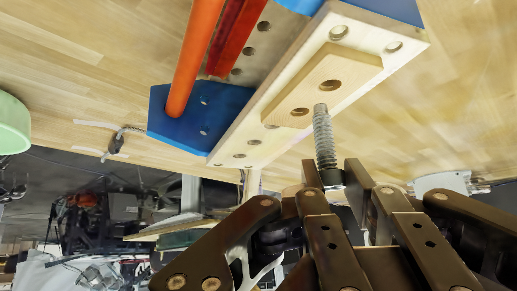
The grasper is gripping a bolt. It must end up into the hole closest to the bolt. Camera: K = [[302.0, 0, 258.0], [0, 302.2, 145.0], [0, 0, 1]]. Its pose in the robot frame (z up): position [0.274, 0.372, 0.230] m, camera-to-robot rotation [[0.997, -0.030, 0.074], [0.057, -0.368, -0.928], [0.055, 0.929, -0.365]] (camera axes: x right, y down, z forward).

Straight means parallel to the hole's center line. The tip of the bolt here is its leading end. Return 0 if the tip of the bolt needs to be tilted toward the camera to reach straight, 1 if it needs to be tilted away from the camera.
1
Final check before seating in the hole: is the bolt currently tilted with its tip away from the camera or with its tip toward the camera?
It is tilted with its tip 3° toward the camera.
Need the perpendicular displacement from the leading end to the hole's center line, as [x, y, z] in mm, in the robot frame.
[7.7, 2.1, 0.0]
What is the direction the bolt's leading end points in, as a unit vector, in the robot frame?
[0.00, 0.06, -1.00]
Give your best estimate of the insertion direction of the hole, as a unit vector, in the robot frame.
[0.00, 0.00, -1.00]
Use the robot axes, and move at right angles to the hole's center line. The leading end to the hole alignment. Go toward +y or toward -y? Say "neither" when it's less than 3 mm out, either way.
neither
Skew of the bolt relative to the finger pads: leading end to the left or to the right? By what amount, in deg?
1 degree left
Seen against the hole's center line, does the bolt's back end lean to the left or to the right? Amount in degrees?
1 degree left
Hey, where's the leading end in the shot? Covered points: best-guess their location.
(320, 105)
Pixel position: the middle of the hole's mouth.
(330, 85)
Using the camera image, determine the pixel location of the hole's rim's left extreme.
(319, 88)
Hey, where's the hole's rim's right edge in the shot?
(341, 83)
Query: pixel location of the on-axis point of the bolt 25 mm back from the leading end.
(324, 144)
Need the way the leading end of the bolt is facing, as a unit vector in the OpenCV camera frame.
[-0.05, -0.95, 0.31]
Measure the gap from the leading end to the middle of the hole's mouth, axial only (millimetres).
12.4
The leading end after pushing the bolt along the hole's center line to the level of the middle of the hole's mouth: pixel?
(317, 87)
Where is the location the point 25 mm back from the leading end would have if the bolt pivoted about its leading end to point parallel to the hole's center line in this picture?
(325, 143)
